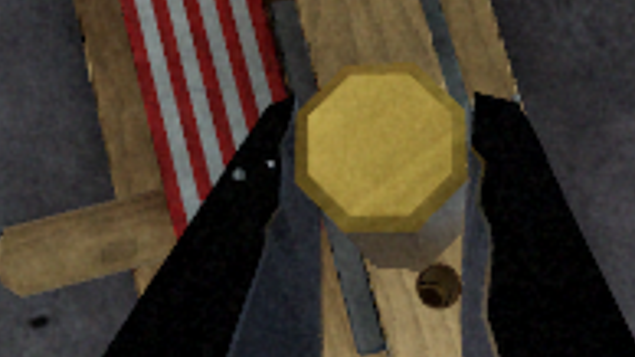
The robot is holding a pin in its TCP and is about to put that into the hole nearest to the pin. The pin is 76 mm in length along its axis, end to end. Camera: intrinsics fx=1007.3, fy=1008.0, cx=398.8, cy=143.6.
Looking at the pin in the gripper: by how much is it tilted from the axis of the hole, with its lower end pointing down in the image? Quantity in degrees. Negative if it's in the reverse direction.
-1
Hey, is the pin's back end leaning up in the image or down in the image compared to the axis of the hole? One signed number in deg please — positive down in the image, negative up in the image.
1
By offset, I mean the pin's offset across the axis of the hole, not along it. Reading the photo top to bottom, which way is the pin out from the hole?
Toward the top
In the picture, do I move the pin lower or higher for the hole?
Move it lower in the picture.
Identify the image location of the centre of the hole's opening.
[439, 285]
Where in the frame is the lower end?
[416, 251]
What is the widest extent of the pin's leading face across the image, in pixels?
43 px
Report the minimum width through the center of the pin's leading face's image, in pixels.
42 px
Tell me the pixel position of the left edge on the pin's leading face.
[394, 251]
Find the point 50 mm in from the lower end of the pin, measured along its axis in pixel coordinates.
[398, 199]
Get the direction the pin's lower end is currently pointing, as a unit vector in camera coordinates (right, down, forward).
[0.05, 0.20, 0.98]
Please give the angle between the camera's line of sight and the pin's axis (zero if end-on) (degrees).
6°
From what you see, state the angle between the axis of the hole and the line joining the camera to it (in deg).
6°
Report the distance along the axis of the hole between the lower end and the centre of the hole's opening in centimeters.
Hard to tell from nearly end-on: about 2.7 to 4.5 cm. A side view would settle it.
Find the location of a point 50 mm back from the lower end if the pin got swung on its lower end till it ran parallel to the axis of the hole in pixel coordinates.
[436, 186]
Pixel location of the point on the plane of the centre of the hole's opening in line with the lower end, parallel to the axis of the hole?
[409, 272]
